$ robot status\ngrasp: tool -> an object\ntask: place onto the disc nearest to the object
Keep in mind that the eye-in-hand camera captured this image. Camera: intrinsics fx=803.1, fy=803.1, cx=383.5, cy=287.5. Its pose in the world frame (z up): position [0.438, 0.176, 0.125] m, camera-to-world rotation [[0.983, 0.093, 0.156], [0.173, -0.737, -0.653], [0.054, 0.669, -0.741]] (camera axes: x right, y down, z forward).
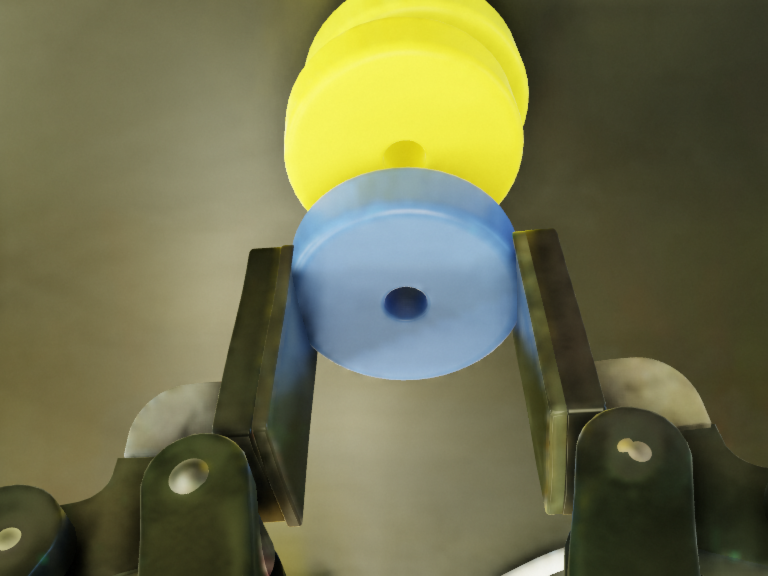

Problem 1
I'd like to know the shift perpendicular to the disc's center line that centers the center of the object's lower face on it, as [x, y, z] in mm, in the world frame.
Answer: [-2.9, 16.4, 0.0]
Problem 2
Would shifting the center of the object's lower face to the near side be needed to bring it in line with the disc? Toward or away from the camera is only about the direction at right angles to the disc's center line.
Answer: Yes
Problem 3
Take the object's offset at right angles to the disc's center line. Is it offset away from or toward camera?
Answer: Away
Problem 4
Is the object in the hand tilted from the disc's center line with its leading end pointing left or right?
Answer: Right
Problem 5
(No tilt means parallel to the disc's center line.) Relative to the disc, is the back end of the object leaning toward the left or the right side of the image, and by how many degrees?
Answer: Toward the left side, 3 degrees
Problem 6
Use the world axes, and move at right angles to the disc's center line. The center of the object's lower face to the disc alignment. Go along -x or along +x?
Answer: -x
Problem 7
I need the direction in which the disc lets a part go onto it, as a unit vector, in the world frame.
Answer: [0.00, 0.00, -1.00]
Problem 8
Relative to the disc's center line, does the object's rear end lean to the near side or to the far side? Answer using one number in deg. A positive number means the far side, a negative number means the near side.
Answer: -1
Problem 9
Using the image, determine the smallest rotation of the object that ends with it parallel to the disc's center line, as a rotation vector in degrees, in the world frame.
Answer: [0, 3, 0]
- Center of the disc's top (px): (404, 160)
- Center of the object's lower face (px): (404, 258)
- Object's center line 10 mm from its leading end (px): (405, 300)
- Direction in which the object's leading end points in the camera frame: [0.00, -0.67, 0.75]
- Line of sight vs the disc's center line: 33°
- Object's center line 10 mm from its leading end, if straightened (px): (409, 300)
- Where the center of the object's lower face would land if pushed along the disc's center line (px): (403, 246)
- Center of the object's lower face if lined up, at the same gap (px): (406, 171)
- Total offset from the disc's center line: 1.7 cm
